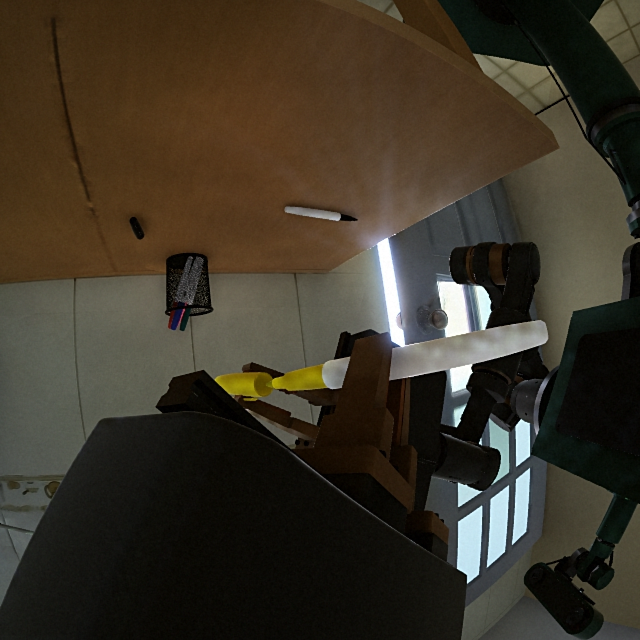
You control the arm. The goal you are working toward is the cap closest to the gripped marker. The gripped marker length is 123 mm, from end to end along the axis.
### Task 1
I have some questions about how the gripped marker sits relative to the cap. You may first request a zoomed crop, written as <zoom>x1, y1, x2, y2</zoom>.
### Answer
<zoom>210, 330, 320, 440</zoom>
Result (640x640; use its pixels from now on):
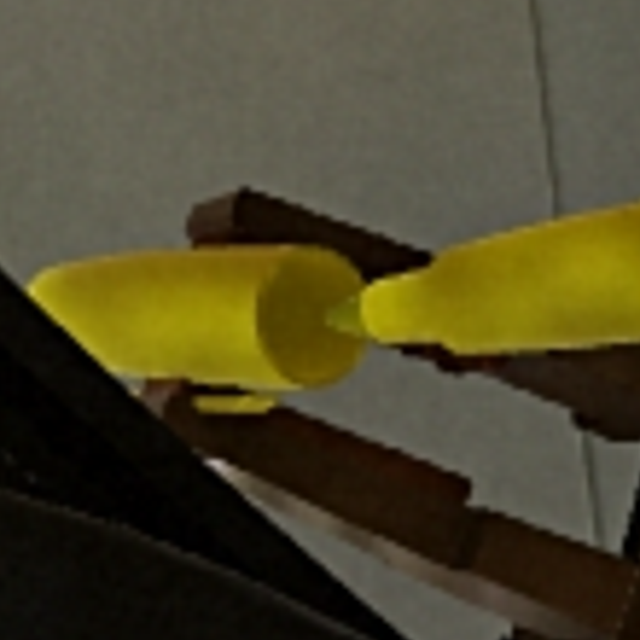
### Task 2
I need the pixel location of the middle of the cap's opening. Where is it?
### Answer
(314, 317)
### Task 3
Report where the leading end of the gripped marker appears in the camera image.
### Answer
(328, 319)
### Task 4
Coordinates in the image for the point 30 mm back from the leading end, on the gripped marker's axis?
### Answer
(625, 274)
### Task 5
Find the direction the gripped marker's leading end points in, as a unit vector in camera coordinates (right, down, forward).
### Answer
[-0.83, 0.23, 0.52]
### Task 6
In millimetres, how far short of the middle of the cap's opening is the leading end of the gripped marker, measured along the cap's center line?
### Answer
15.3 mm
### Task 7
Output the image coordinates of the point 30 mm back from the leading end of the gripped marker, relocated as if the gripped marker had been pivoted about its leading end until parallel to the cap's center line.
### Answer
(568, 320)
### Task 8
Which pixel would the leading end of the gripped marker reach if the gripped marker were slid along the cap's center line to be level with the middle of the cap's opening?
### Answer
(232, 318)
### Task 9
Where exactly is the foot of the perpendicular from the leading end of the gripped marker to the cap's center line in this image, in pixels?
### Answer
(414, 318)
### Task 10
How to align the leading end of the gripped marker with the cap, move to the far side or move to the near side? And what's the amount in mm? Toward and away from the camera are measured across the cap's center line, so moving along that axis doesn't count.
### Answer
Far side, 8.9 mm
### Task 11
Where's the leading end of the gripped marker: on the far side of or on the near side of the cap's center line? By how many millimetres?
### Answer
Near side, 8.9 mm
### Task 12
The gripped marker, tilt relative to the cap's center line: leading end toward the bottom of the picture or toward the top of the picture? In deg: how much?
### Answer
Down, 6.5 deg
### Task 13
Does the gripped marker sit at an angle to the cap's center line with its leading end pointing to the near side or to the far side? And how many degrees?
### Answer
Near side, 12.6 deg
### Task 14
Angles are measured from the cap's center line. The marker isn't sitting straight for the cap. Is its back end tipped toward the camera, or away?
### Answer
Away
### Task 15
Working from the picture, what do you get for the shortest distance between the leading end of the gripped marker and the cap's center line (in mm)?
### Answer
8.9 mm
